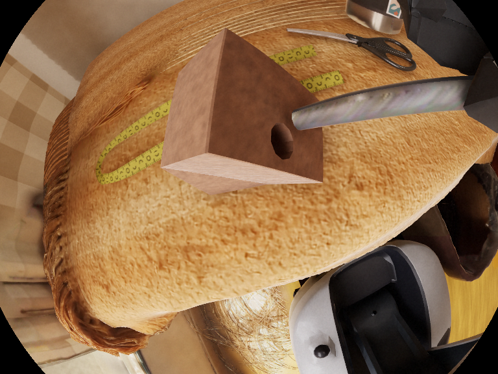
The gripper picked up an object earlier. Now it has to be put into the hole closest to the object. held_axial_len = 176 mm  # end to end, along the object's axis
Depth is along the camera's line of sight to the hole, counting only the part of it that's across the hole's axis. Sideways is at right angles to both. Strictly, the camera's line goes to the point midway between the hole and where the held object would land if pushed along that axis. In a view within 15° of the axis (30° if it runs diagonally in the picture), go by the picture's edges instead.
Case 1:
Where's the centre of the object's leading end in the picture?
[297, 119]
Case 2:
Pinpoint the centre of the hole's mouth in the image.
[283, 140]
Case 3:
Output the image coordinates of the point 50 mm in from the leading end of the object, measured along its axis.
[410, 97]
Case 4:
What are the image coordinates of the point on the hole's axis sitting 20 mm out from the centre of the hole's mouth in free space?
[325, 133]
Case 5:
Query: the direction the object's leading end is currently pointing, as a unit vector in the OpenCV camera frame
[-0.69, 0.02, 0.72]
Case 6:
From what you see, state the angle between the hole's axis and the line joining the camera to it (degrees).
56 degrees
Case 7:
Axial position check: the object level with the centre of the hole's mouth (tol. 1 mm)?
no
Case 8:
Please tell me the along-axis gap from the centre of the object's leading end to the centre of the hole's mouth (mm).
4 mm
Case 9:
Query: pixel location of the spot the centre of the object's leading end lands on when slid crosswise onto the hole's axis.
[291, 139]
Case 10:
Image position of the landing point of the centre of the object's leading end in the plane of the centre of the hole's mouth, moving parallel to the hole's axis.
[290, 121]
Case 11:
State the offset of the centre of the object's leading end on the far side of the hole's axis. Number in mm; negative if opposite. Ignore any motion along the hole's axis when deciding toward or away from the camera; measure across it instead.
10
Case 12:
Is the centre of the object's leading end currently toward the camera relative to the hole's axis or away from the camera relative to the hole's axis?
away
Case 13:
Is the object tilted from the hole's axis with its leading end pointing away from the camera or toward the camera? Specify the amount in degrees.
0 degrees
